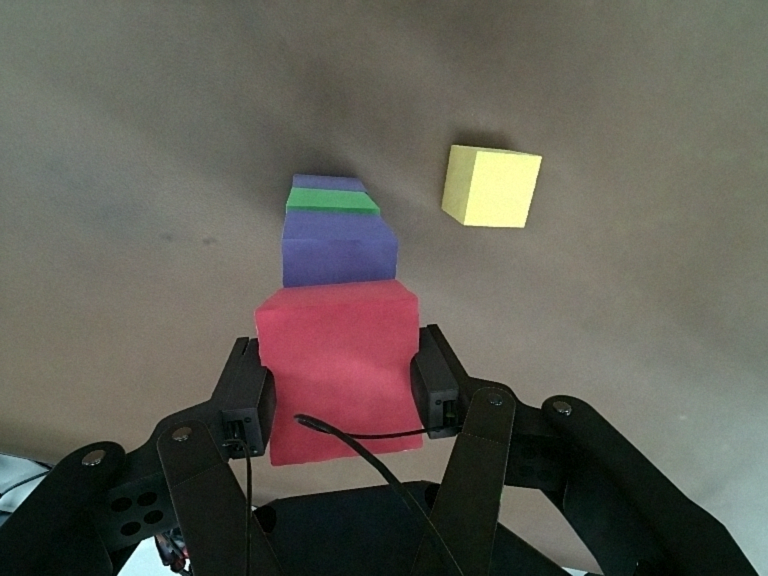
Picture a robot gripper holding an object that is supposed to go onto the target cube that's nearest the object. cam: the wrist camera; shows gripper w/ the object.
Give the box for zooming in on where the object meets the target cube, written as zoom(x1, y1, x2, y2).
zoom(180, 200, 540, 560)
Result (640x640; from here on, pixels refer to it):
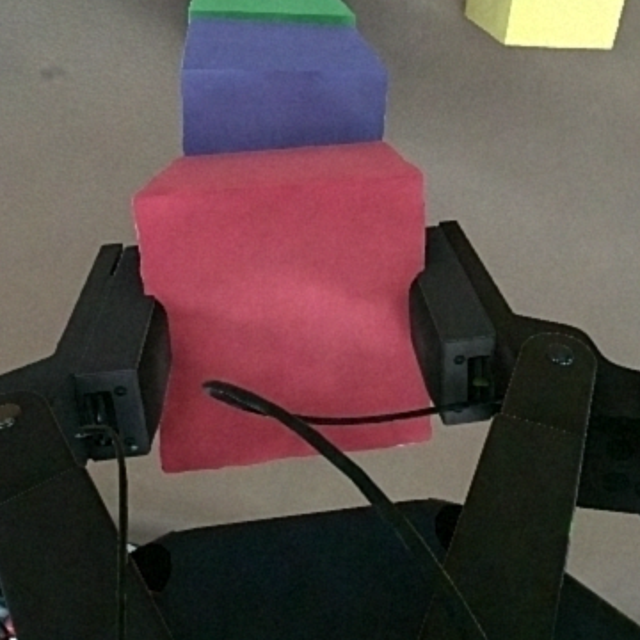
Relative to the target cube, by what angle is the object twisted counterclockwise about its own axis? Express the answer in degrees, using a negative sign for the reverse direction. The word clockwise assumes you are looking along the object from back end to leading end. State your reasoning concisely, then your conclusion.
Across its leading end, its midline runs from (185, 253) to (388, 236)
Matched to the target cube, that would run from (185, 244) to (388, 245)
So it's rolled about 5° counterclockwise
Answer: 5
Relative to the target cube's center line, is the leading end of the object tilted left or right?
right
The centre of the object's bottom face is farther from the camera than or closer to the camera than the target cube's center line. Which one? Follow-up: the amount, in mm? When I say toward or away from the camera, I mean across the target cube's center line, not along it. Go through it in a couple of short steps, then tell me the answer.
Leading end at (288, 245), target cube at (284, 165)
Gap along the axis ≈ 10.2 mm
Pushed straight on, it lands at (286, 226)
Its miss has a component of 60.7 px farther from the camera
Scale that way ≈ 2.84 px/mm
Offset = 60.7 / 2.84 = 21.4 mm
Answer: 21.4 mm farther
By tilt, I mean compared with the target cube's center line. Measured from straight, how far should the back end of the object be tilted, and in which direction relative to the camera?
17°, away from the camera
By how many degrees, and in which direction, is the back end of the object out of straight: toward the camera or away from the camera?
17°, toward the camera
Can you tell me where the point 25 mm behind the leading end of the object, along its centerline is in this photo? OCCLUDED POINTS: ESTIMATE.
(290, 273)
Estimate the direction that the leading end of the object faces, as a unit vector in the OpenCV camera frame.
[-0.12, -0.16, 0.98]
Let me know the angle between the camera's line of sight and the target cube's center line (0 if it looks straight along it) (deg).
27
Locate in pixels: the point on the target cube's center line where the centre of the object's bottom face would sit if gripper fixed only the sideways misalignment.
(287, 181)
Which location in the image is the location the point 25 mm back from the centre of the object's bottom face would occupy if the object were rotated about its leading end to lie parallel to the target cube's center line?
(297, 297)
